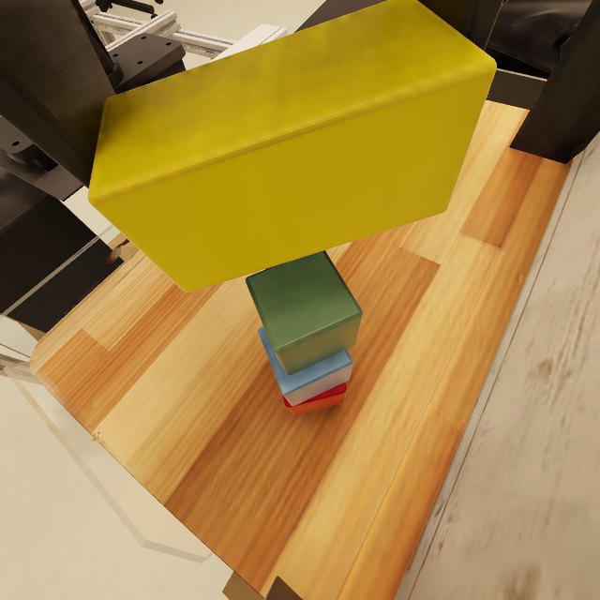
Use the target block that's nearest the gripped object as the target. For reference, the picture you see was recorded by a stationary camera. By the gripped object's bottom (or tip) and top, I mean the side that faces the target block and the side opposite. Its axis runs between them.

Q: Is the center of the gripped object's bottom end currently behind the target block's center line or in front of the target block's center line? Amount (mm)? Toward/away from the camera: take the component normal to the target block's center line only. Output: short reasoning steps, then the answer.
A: Bottom at (299, 210), target block at (300, 293)
Gap along the axis ≈ 27.7 mm
Pushed straight on, it lands at (307, 273)
Its miss has a component of 19.1 px away from the viewer
Scale that way ≈ 2.66 px/mm
Offset = 19.1 / 2.66 = 7.2 mm
=> 7.2 mm behind
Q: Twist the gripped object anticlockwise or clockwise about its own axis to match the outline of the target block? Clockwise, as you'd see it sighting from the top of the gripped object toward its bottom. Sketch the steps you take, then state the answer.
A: Across its bottom, its midline runs from (183, 247) to (419, 172)
Matched to the target block, that would run from (185, 263) to (408, 159)
So it's rolled about 10° clockwise
=> Anticlockwise
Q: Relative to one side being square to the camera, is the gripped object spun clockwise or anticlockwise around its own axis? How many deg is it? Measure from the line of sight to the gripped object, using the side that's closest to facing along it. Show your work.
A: Across its bottom, its midline runs from (183, 247) to (419, 172)
Square to the camera, that would run from (183, 242) to (422, 176)
So it's rolled about 3° anticlockwise
=> 3° anticlockwise
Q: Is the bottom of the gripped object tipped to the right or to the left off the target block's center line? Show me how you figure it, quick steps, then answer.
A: Bottom at (299, 210)
20 mm back along its center line: (279, 131)
If it were straight, that would be at (288, 130)
The difference has a component of 9.1 px to the left
At about 5.44 px/mm, that's 9.1 / 5.44 = 1.7 mm
Its top leans asin(1.7 / 20) = 5° that way, so its bottom points to the right
=> Right
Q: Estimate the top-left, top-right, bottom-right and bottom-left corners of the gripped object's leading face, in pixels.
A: (181, 208), (395, 138), (448, 213), (186, 296)
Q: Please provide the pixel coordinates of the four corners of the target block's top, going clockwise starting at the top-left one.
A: (243, 276), (322, 244), (364, 312), (274, 352)
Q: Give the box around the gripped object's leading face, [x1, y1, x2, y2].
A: [181, 138, 448, 296]
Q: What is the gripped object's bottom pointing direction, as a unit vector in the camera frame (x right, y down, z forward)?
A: [0.18, 0.46, 0.87]
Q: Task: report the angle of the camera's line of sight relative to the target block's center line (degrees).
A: 30
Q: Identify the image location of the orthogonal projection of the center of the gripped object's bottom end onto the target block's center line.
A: (289, 235)
